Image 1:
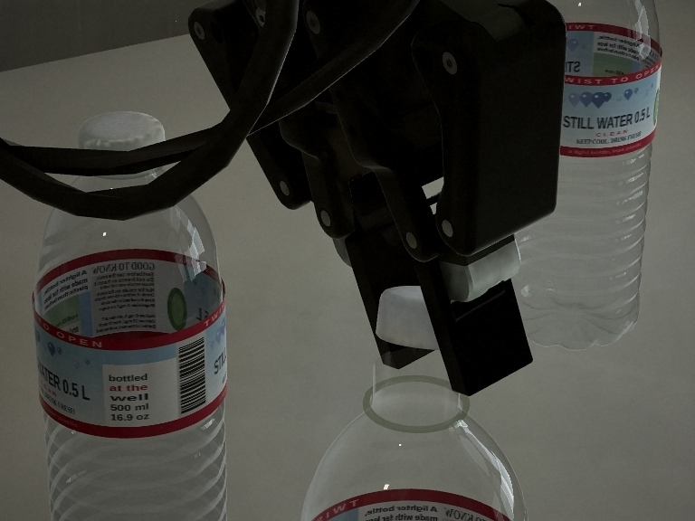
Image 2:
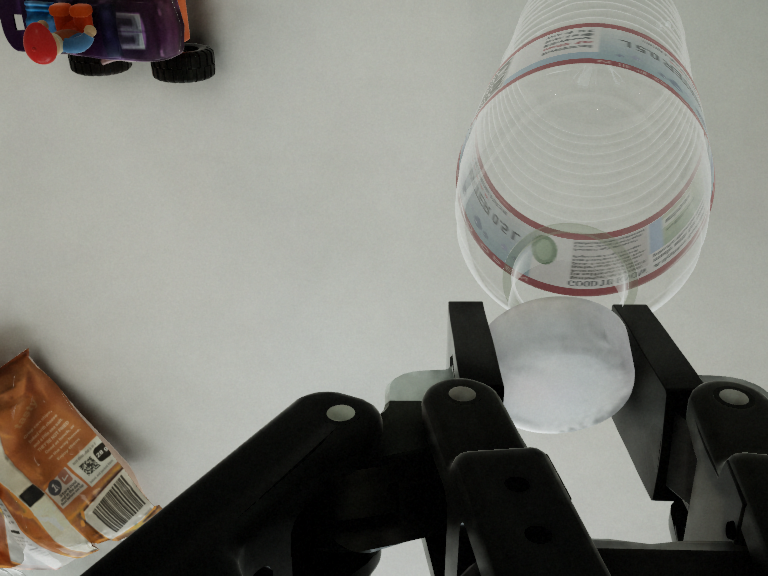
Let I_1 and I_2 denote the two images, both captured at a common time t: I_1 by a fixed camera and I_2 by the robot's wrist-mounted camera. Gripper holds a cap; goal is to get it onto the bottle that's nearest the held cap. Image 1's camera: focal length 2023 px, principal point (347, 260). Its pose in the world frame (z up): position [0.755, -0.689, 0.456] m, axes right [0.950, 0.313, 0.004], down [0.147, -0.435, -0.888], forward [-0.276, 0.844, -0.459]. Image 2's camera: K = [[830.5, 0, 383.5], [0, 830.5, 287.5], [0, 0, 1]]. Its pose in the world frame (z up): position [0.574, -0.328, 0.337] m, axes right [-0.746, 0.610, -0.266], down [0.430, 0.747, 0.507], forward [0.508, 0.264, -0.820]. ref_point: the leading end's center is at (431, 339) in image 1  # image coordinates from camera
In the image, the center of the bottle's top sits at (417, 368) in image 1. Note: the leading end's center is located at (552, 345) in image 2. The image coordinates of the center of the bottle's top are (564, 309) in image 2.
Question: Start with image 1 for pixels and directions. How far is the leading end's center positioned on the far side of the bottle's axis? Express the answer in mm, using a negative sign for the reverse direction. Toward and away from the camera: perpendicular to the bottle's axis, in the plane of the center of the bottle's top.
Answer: 0.9

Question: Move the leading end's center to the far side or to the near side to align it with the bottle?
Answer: near side

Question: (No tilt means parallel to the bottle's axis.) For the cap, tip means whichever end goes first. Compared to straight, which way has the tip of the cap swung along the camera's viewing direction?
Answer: Toward the camera

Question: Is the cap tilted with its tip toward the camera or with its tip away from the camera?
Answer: It's tilted 19° with its tip toward the camera.
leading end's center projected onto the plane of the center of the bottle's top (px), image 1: (430, 367)
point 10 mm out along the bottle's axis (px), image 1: (417, 334)
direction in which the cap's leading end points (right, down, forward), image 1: [-0.08, 0.99, 0.15]
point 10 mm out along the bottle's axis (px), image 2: (559, 337)
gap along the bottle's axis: 8.2 mm

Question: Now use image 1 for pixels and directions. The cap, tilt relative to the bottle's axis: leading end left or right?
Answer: left
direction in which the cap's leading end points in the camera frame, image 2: [0.03, -0.71, 0.70]
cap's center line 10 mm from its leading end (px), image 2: (558, 386)
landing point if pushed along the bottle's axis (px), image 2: (556, 322)
